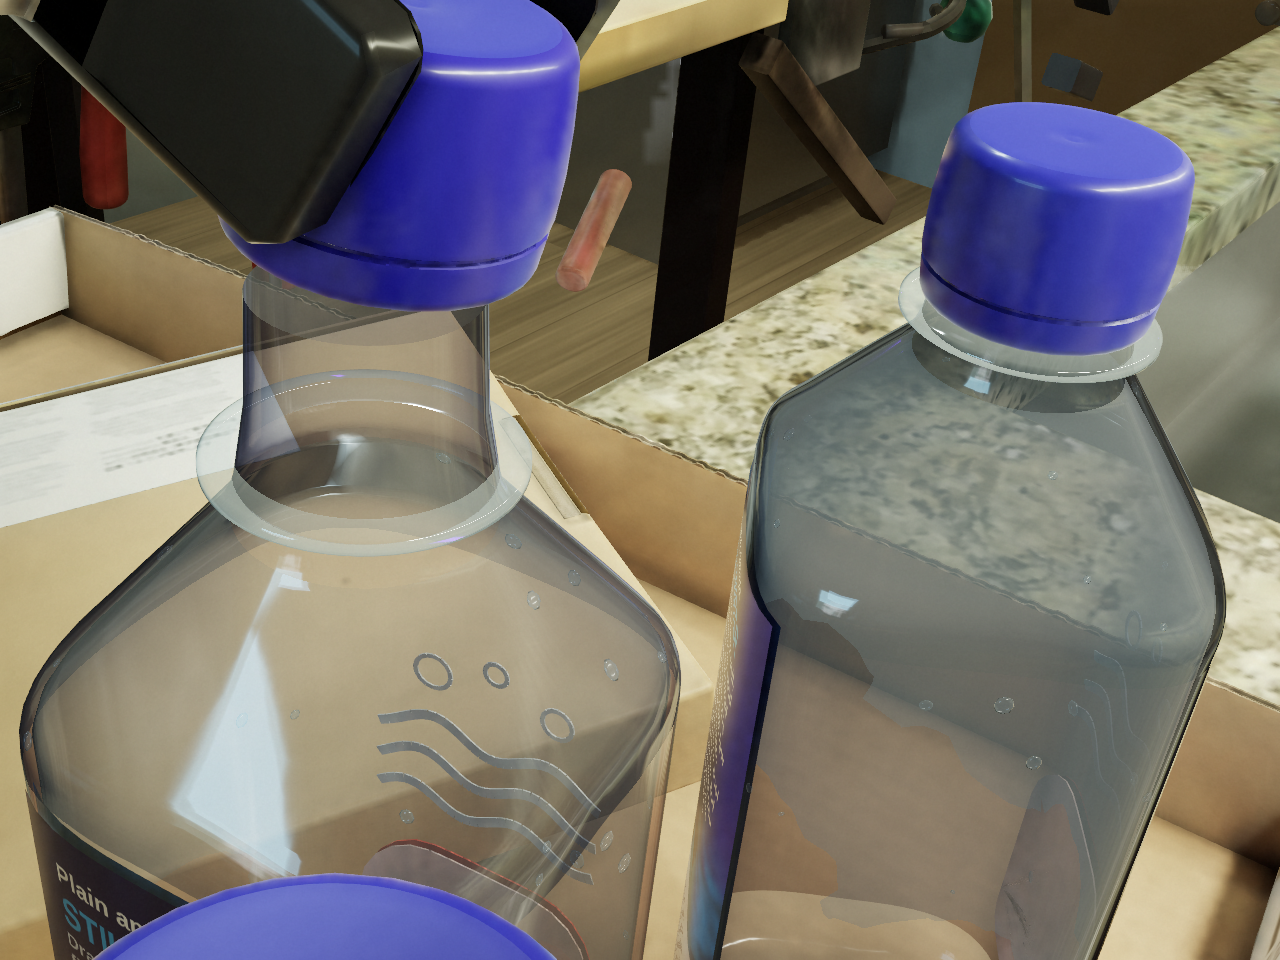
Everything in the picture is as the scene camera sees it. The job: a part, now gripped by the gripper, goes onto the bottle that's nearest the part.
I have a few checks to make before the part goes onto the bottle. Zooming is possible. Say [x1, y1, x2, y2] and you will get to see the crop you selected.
[110, 0, 690, 580]
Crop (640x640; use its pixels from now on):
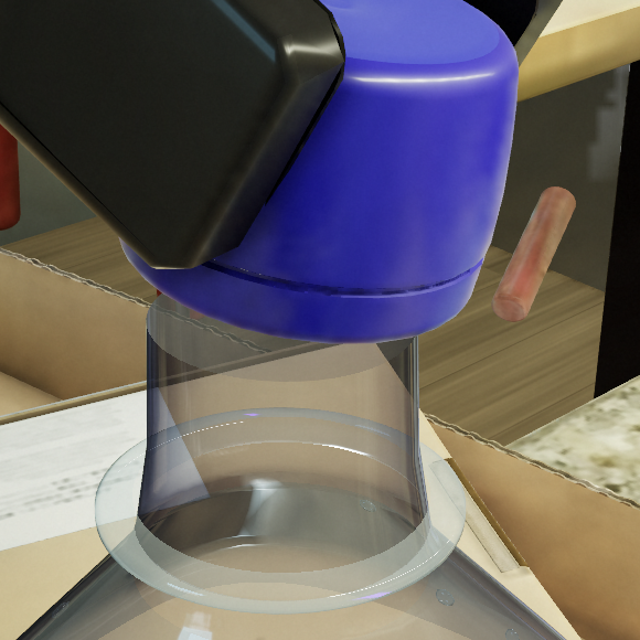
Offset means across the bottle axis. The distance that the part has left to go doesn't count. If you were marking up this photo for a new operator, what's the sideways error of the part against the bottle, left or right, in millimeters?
Right, 1.3 mm
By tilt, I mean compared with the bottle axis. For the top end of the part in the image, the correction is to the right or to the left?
left
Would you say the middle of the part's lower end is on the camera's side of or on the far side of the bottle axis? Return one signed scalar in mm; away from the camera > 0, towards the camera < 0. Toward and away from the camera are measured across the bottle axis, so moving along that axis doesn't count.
-1.1
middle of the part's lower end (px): (298, 262)
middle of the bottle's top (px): (283, 316)
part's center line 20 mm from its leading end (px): (334, 26)
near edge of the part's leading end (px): (299, 345)
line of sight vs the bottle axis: 64°
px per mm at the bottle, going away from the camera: 5.2
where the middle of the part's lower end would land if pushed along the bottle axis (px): (298, 323)
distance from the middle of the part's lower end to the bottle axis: 1.7 mm
